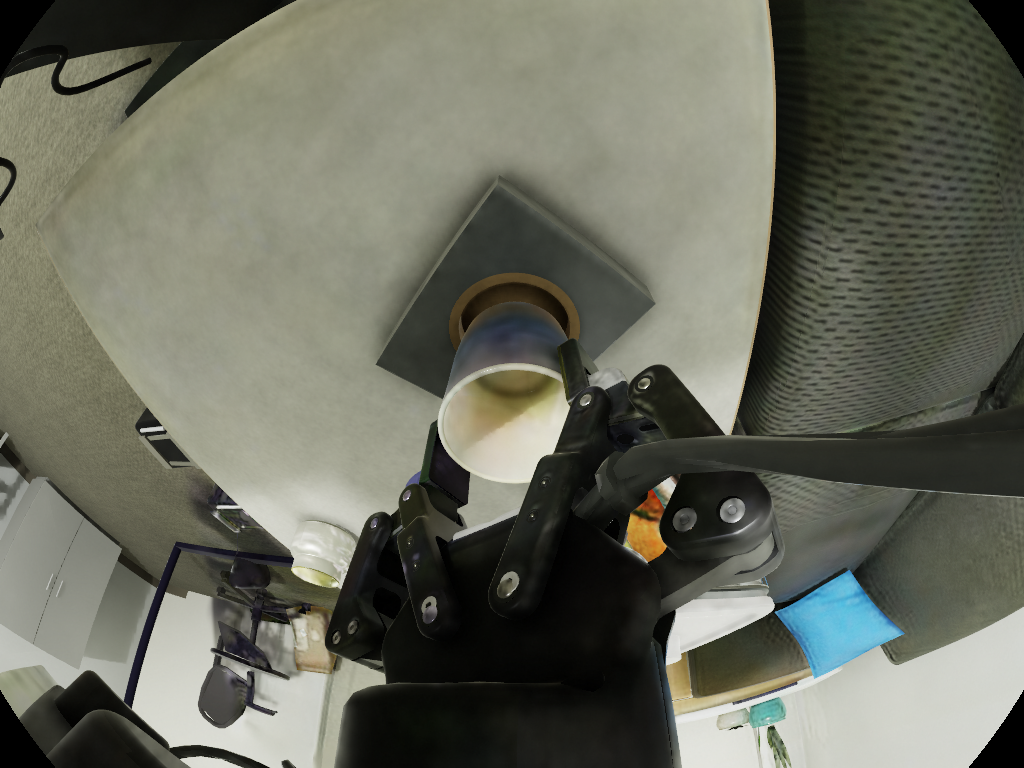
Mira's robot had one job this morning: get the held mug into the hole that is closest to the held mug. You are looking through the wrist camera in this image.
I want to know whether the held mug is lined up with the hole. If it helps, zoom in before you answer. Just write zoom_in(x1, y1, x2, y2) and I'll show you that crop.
zoom_in(390, 250, 690, 550)
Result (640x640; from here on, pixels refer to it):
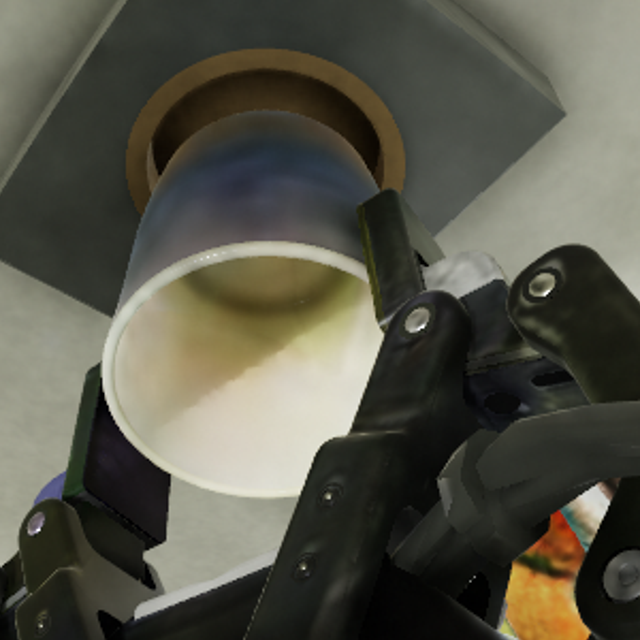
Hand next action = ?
Tilt the held mug's tail end 7° away from the camera, pivoting on its leading end. Then slide it straight in.
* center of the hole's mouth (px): (265,174)
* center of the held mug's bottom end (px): (266,208)
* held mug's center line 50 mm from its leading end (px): (267,333)
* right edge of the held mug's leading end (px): (375,210)
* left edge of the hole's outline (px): (146,173)
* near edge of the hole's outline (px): (266,68)
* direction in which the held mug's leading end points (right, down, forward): [0.00, -0.57, 0.82]
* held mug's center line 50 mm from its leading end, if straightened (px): (264,356)
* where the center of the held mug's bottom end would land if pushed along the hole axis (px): (266,175)
